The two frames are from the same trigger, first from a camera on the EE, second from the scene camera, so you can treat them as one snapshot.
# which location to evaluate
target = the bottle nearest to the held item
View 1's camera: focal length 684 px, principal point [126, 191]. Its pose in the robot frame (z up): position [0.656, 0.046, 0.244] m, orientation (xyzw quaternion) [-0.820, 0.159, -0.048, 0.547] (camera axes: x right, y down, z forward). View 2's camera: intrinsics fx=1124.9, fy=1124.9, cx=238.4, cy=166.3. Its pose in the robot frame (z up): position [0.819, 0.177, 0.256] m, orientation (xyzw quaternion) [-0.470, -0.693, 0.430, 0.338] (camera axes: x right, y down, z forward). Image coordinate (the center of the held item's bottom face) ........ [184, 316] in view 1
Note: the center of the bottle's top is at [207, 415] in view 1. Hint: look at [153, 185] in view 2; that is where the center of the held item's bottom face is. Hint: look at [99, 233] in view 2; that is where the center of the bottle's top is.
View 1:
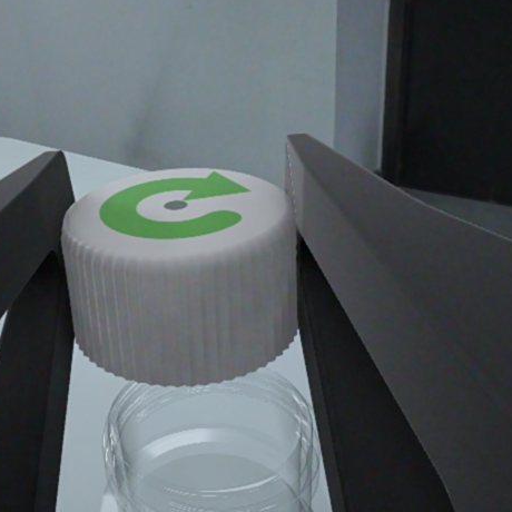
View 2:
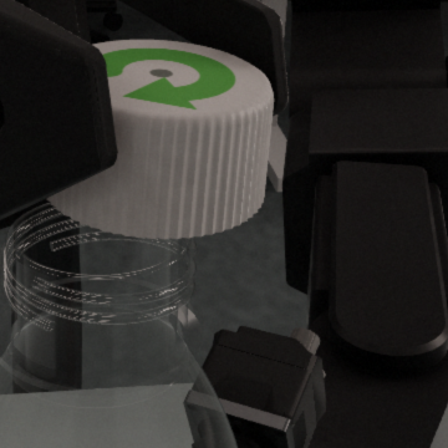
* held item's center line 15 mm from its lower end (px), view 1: [177, 218]
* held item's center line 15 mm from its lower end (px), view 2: [160, 87]
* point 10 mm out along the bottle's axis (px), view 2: [100, 172]
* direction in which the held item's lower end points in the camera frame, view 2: [-0.09, 0.90, 0.42]
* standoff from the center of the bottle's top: 10.2 mm
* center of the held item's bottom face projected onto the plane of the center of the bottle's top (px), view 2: [151, 249]
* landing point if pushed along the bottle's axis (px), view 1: [188, 374]

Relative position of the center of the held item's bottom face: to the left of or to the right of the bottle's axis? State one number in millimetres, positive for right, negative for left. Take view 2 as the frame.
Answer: 7.7

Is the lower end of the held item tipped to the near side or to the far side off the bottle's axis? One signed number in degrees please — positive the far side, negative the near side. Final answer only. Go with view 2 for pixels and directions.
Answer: 1

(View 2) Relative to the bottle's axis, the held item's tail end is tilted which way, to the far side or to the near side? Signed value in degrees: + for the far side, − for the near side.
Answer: -1

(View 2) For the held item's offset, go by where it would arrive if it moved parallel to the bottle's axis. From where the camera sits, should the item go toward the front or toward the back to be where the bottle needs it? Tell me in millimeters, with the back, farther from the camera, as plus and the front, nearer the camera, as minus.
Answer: +4.6 mm

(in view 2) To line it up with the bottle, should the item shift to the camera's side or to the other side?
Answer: the other side

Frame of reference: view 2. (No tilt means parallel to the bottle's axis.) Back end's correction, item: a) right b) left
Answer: b

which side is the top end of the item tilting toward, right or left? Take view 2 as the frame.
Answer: right
